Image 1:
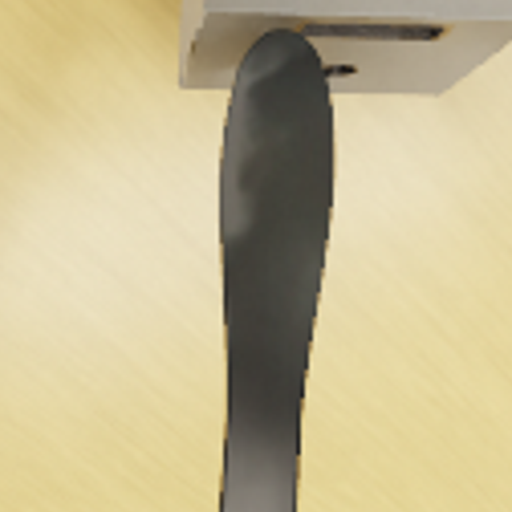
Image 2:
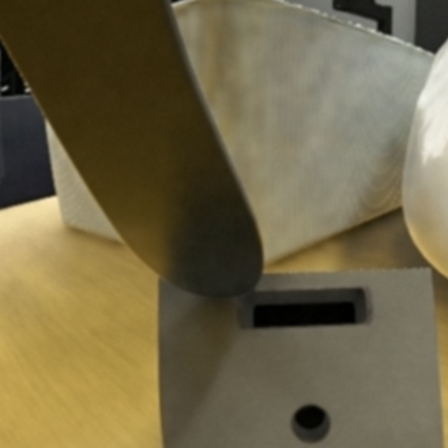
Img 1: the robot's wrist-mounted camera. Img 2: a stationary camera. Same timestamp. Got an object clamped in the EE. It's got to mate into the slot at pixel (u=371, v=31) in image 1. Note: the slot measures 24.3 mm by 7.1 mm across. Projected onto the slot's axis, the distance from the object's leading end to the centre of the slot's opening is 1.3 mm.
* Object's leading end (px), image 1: [283, 31]
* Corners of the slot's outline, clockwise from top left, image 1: [306, 22], [449, 26], [434, 40], [296, 36]
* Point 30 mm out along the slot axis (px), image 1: [356, 214]
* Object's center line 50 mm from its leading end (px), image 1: [267, 330]
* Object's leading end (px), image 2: [223, 293]
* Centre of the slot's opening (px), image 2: [304, 307]
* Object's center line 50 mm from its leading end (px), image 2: [131, 133]
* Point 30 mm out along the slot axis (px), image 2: [305, 274]
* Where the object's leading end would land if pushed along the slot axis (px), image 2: [224, 294]
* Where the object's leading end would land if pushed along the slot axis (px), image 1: [283, 22]
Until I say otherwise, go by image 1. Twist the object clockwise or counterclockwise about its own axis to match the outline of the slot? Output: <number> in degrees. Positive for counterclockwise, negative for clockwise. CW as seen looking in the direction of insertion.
1
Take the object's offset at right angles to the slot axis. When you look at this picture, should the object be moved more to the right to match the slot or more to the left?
right
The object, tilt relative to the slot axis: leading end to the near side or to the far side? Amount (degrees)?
Far side, 7°
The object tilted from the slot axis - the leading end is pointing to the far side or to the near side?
Far side
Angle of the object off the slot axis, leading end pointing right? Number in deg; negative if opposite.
-1
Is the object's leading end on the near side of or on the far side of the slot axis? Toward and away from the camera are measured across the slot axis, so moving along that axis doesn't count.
Near side
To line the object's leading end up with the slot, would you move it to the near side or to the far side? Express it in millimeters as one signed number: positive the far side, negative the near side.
6
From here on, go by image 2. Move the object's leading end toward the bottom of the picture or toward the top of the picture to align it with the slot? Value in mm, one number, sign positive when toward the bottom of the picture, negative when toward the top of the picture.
2
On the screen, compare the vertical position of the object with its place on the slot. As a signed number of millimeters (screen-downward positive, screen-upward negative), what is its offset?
-2 mm
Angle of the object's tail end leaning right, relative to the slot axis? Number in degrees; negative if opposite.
-1
